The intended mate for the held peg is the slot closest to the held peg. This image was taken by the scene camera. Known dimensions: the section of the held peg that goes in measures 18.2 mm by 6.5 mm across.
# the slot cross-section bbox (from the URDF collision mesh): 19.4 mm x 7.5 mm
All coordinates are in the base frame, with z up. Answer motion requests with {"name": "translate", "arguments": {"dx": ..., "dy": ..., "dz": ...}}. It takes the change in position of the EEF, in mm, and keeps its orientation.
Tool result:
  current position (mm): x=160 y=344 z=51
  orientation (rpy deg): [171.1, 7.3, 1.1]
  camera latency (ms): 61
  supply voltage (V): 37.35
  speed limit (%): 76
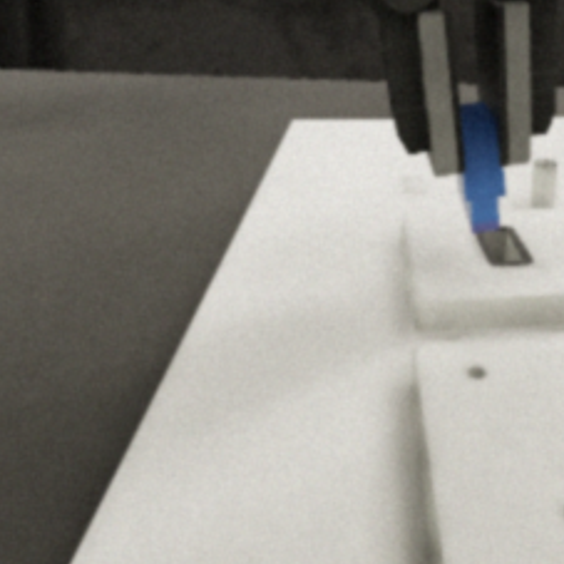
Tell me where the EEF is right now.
x=160 y=344 z=51
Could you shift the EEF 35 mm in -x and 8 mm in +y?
{"name": "translate", "arguments": {"dx": -35, "dy": 8, "dz": 0}}
